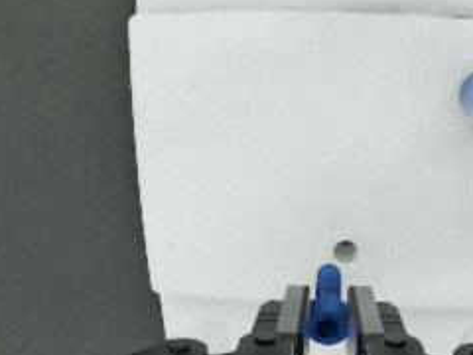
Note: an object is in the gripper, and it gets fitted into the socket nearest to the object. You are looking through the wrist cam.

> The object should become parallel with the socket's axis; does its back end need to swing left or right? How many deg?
Left, 2 degrees

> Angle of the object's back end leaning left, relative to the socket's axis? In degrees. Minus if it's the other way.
-2

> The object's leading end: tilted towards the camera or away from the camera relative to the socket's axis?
Towards

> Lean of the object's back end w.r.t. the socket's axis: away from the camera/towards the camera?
Away

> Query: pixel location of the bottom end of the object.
[329, 274]

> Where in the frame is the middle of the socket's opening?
[345, 252]

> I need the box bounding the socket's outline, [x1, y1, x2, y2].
[333, 240, 358, 263]

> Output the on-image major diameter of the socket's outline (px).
25 px

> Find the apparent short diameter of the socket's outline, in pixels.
22 px

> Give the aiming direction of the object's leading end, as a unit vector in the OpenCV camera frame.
[0.03, -0.45, 0.89]

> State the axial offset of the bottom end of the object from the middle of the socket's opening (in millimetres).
16.8 mm

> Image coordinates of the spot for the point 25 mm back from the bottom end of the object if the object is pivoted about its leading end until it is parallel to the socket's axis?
[325, 315]

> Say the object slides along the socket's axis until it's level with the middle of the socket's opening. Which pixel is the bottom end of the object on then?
[331, 251]
